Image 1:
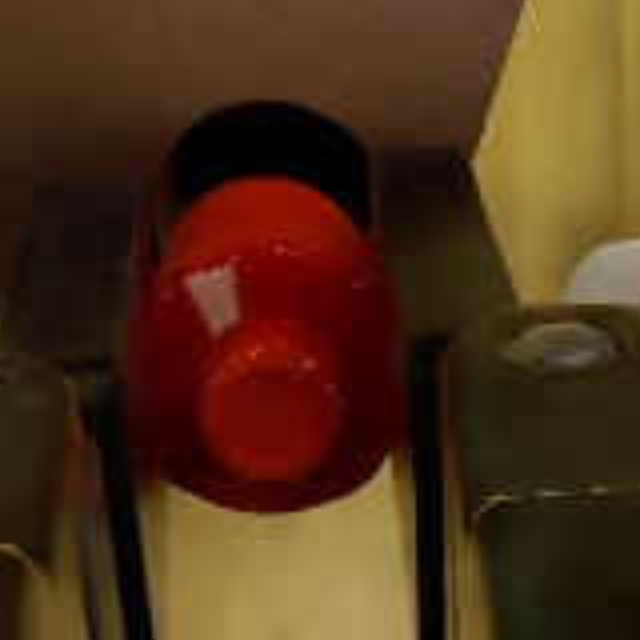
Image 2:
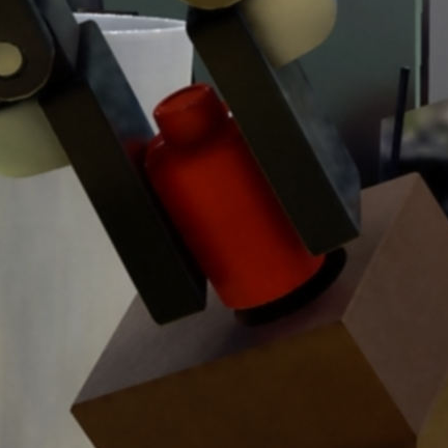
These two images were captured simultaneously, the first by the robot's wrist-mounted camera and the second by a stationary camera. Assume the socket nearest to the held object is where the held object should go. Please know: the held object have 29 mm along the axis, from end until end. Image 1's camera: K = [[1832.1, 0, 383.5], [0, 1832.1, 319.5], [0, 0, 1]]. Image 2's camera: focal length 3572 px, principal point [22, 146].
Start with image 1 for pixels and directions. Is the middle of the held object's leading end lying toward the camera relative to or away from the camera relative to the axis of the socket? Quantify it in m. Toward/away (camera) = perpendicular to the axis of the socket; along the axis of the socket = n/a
away, 0.0037 m

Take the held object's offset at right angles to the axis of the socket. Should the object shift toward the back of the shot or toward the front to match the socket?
Toward the front

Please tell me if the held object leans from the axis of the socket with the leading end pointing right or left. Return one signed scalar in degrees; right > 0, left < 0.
-4

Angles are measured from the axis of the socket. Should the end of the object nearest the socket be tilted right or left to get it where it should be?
right

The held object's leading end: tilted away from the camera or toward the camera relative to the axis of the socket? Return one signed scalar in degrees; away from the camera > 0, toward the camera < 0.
4
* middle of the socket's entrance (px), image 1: [270, 214]
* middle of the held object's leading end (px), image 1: [265, 276]
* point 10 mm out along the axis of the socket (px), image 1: [261, 259]
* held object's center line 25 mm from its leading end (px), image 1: [269, 394]
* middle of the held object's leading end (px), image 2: [273, 278]
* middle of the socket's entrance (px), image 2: [290, 284]
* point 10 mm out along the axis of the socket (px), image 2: [252, 226]
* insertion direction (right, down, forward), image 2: [0.53, 0.79, 0.32]
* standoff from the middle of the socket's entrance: 0.0035 m
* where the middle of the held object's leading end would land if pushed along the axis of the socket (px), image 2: [286, 298]
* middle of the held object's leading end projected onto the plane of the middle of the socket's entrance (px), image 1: [268, 260]

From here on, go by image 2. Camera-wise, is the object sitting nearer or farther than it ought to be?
nearer

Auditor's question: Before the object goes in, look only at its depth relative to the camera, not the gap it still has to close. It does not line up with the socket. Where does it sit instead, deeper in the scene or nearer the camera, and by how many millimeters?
Nearer the camera, 3.4 mm
